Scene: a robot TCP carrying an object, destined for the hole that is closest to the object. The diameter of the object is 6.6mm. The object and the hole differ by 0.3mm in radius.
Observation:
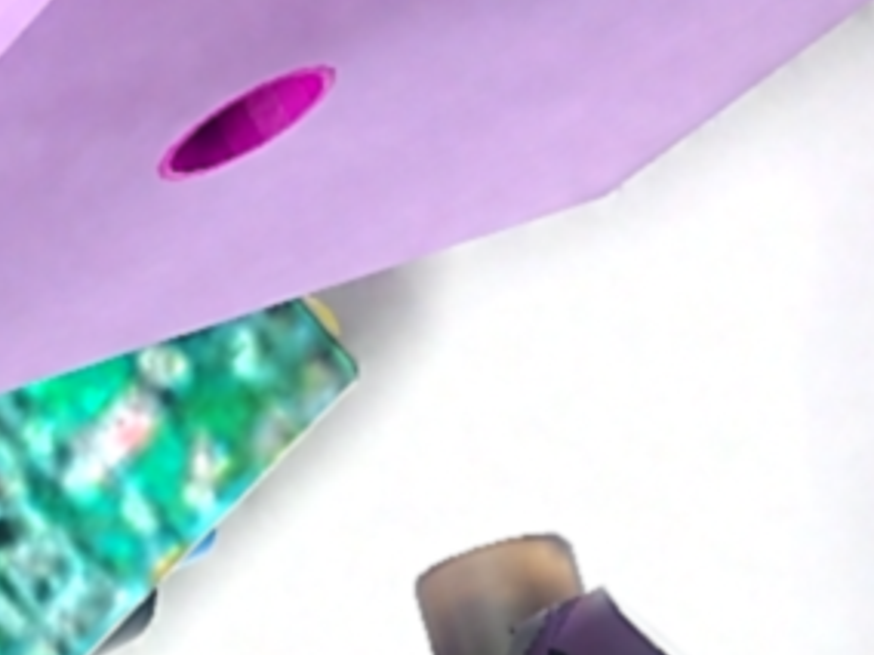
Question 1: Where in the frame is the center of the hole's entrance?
(247, 124)
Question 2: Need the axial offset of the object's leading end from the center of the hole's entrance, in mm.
20.6
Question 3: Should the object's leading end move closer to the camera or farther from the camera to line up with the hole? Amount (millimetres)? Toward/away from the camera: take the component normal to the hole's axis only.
2.3 mm farther
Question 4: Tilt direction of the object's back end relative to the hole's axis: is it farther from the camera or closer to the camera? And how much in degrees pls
12 deg closer
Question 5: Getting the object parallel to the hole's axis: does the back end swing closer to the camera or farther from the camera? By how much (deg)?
12 deg farther
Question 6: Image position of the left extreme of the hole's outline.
(170, 170)
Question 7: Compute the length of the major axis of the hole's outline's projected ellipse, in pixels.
177
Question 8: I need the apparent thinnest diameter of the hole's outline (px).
47
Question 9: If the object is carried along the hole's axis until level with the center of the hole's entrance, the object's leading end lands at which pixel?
(232, 115)
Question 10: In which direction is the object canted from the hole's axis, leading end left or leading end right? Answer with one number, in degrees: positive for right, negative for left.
13
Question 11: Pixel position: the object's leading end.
(490, 560)
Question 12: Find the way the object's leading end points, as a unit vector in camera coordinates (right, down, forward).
[-0.28, -0.95, 0.16]
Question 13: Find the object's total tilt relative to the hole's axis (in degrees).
17
